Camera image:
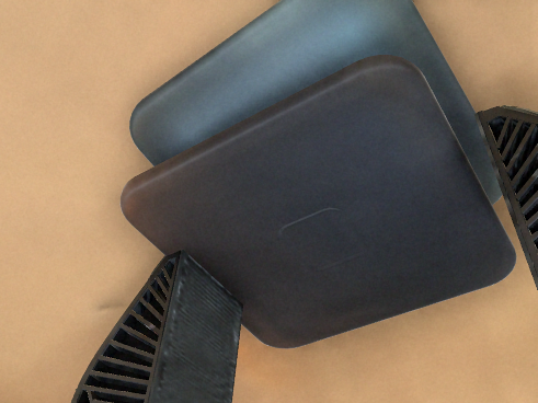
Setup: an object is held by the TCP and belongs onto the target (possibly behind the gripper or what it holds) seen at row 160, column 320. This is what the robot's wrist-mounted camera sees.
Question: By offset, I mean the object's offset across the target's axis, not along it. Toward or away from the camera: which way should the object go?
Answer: Toward the camera

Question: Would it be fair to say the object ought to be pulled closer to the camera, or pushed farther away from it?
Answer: pulled

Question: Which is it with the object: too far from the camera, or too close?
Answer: Too far from the camera, 12 mm.

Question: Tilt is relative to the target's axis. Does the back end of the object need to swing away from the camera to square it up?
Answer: No

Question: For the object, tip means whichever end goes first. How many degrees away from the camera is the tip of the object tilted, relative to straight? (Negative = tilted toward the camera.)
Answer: -11°

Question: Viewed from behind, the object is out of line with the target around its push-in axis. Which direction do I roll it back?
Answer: Counterclockwise
